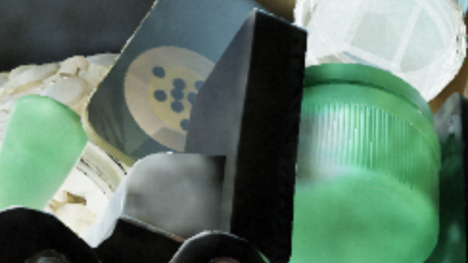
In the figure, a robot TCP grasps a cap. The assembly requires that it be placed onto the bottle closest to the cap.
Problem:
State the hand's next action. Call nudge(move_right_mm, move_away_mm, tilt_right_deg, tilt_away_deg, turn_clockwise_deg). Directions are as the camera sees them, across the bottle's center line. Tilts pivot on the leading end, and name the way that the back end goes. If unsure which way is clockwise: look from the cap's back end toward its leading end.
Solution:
nudge(-0.4, 0.6, -15, -4, 0)

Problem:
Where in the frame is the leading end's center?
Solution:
(342,126)

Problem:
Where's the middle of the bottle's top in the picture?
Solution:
(348,104)

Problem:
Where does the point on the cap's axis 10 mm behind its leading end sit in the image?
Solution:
(340,184)

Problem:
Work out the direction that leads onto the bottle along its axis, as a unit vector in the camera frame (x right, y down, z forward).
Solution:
[0.29, -0.57, 0.77]

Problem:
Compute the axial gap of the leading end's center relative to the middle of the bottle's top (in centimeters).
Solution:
0.55

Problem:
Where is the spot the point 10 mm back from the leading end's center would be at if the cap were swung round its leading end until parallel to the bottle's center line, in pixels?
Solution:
(322,174)

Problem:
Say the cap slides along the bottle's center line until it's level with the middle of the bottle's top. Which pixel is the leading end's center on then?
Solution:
(352,102)

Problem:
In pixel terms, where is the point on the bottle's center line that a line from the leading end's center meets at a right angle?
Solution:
(338,128)

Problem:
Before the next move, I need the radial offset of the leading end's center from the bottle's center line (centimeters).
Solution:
0.07
